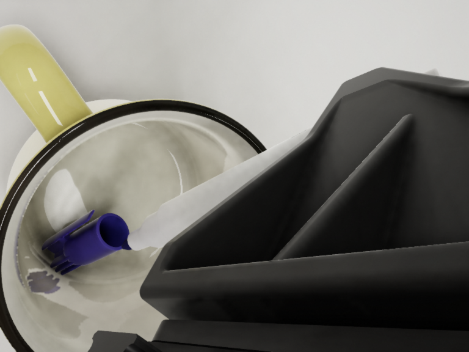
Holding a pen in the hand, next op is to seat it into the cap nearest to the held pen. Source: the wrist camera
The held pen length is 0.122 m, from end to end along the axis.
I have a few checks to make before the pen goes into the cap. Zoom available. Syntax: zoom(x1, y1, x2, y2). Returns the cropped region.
zoom(40, 190, 170, 320)
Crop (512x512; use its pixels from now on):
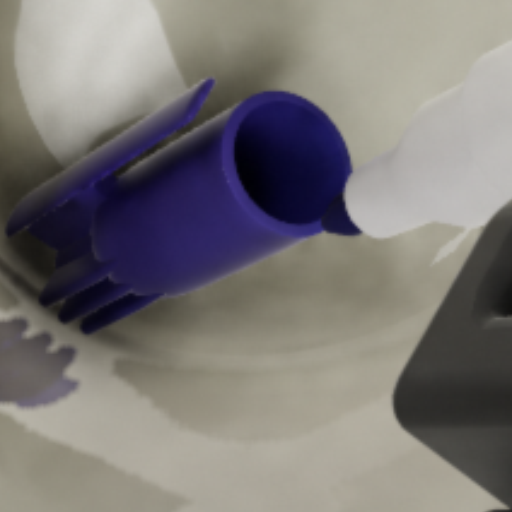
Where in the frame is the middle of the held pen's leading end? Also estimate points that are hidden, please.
[326, 225]
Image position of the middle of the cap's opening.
[290, 162]
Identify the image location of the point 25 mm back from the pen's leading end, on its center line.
[500, 142]
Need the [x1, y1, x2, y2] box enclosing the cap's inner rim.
[234, 100, 343, 224]
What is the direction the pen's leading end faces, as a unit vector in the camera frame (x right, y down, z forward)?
[-0.76, 0.38, 0.53]
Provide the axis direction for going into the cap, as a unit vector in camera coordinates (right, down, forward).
[-0.75, 0.39, 0.54]
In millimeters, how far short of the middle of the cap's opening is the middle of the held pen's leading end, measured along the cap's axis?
6.7 mm
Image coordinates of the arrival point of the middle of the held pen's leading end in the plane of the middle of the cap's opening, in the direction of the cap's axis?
[285, 245]
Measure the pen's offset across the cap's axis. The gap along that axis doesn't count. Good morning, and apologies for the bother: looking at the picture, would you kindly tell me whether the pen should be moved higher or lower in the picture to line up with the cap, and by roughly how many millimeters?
Higher, by 7.2 mm
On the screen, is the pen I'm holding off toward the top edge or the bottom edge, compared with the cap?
bottom
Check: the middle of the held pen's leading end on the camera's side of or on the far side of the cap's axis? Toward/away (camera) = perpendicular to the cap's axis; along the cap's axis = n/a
Camera's side
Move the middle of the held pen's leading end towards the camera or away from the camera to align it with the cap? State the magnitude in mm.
Away, 5.3 mm
